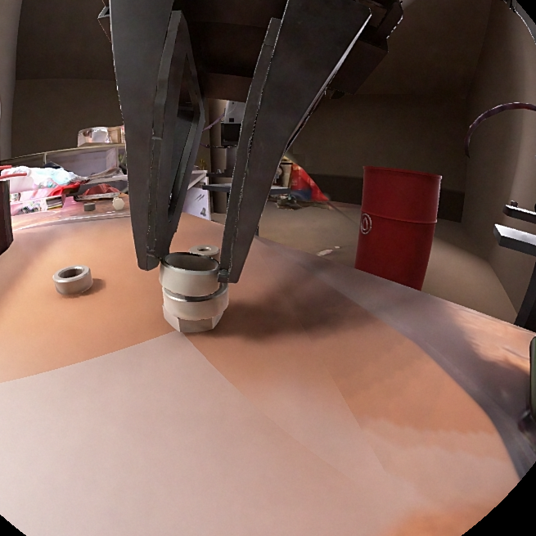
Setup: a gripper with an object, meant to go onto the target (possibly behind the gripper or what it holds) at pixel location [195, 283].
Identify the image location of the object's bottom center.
(189, 283)

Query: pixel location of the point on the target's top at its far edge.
(193, 270)

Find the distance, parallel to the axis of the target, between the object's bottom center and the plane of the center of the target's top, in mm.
3.8 mm

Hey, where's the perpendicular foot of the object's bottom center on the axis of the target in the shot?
(194, 273)

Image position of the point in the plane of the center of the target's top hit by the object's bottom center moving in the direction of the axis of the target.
(190, 295)

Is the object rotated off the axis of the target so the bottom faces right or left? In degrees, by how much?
left, 10°

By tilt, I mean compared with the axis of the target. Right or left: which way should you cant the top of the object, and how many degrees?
Left, 10 degrees

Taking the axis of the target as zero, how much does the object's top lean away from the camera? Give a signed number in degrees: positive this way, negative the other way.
2

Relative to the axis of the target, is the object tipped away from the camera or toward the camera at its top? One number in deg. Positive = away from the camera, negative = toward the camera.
2

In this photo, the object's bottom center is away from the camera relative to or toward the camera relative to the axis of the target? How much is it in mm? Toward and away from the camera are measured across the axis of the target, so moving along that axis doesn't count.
toward, 7.4 mm

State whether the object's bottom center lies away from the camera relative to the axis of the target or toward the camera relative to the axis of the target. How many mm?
toward, 7.4 mm
